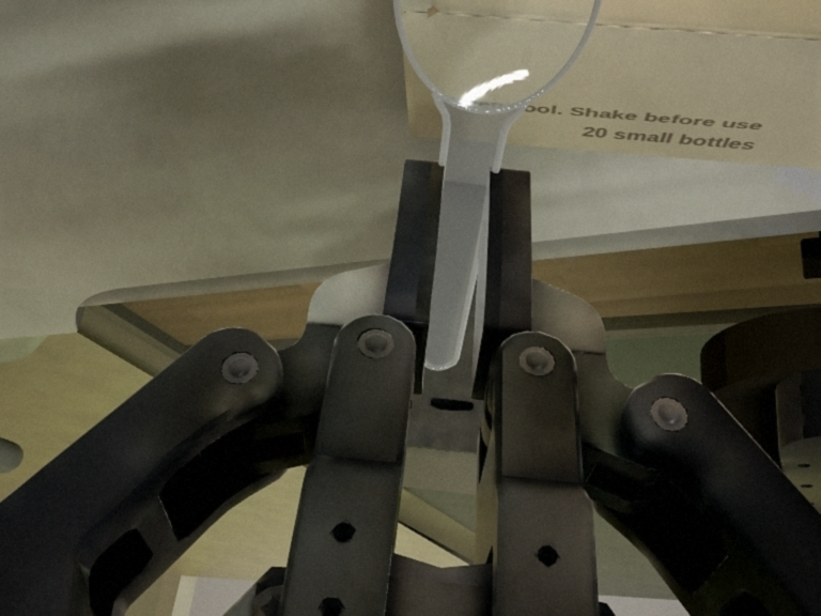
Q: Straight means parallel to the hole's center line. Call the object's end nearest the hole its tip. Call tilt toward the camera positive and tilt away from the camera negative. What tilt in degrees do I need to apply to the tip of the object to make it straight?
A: -11°

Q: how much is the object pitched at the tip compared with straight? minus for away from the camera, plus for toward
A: +11°

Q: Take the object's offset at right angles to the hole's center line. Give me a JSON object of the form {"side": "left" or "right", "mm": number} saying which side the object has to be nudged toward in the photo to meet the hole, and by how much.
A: {"side": "right", "mm": 5.8}

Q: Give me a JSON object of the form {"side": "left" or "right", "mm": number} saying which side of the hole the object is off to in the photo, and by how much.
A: {"side": "left", "mm": 5.8}

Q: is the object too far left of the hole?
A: yes

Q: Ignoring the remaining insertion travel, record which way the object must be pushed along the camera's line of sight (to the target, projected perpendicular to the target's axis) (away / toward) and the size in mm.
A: Toward, 2.3 mm

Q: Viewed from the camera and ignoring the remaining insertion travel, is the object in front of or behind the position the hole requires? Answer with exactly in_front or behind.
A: behind

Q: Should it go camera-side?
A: Yes.
